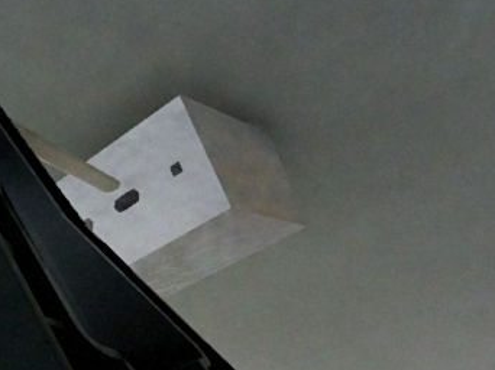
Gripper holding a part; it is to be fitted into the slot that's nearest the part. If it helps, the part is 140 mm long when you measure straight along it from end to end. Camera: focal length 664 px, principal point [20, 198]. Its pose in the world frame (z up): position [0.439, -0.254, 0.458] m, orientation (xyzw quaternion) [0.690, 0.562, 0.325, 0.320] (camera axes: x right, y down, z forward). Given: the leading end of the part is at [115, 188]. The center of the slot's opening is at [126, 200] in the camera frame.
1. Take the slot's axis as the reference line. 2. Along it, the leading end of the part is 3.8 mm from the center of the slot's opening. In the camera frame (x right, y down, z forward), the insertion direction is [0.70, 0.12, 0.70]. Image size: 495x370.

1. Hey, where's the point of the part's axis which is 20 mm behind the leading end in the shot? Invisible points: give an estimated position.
[80, 169]
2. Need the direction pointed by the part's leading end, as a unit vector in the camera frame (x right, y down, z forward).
[0.56, 0.24, 0.79]
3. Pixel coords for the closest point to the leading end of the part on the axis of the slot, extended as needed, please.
[118, 199]
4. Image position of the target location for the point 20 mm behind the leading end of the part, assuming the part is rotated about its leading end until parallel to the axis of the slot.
[68, 178]
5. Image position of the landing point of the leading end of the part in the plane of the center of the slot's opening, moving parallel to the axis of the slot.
[123, 190]
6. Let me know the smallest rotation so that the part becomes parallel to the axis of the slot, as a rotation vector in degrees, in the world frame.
[1, 3, 11]
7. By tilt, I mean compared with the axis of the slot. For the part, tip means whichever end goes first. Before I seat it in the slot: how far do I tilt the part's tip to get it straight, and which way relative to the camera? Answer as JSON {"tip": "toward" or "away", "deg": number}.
{"tip": "toward", "deg": 8}
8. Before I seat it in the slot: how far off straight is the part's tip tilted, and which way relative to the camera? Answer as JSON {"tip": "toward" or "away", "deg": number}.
{"tip": "away", "deg": 8}
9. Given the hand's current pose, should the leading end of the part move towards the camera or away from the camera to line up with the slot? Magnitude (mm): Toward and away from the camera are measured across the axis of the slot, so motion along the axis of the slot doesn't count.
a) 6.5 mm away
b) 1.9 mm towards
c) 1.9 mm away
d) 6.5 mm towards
b
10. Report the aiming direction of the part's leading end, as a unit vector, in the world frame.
[0.86, 0.45, -0.22]
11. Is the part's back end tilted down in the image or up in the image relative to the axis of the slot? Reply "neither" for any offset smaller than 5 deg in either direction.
Up
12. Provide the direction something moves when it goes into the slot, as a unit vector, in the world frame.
[0.75, 0.61, -0.25]
